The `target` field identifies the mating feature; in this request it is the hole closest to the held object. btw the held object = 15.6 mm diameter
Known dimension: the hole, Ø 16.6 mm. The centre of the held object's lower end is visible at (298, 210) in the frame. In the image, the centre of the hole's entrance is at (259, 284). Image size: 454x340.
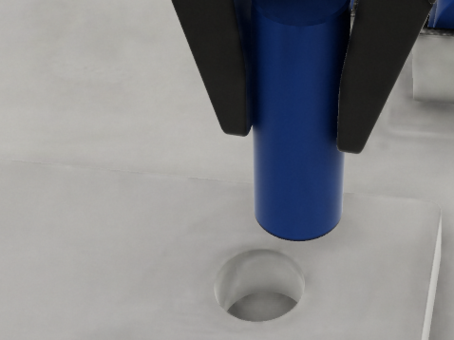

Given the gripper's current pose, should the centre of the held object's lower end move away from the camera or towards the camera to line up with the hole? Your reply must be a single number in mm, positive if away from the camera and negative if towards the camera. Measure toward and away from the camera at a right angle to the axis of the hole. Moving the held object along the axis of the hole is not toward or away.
0.9

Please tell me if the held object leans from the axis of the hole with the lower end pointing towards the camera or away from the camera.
Towards

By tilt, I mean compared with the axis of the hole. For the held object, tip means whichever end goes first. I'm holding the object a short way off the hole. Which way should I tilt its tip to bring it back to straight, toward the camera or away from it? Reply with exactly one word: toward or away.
away

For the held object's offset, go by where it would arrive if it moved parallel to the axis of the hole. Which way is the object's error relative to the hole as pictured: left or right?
Right

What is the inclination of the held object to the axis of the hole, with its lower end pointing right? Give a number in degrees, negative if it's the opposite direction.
-4.4

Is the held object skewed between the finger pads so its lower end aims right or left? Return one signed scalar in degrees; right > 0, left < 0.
0.2

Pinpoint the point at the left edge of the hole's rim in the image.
(214, 289)

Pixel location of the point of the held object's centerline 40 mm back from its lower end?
(300, 36)

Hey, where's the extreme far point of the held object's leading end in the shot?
(293, 179)

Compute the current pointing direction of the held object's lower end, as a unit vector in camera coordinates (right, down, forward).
[0.05, 0.71, 0.70]

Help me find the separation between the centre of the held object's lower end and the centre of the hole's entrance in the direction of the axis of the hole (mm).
21.2 mm

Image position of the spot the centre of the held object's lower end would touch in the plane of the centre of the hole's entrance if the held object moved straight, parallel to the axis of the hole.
(304, 283)

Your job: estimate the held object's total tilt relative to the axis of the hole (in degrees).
5.6°

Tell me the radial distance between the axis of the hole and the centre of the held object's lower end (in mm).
8.5 mm
